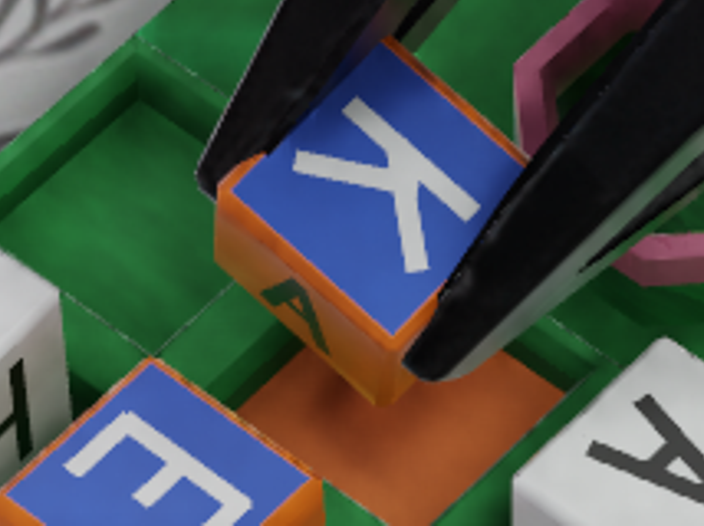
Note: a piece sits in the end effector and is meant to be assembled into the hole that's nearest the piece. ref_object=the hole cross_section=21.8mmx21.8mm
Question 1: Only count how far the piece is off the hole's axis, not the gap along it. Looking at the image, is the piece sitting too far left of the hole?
Yes

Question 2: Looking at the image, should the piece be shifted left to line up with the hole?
No

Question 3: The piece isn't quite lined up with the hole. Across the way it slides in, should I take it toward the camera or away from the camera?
toward

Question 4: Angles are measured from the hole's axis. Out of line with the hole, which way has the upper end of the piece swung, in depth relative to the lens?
Toward the lens

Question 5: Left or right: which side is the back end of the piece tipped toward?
Right

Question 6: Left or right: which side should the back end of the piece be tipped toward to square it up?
Left

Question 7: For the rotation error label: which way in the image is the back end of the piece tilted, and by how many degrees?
Right, 3°
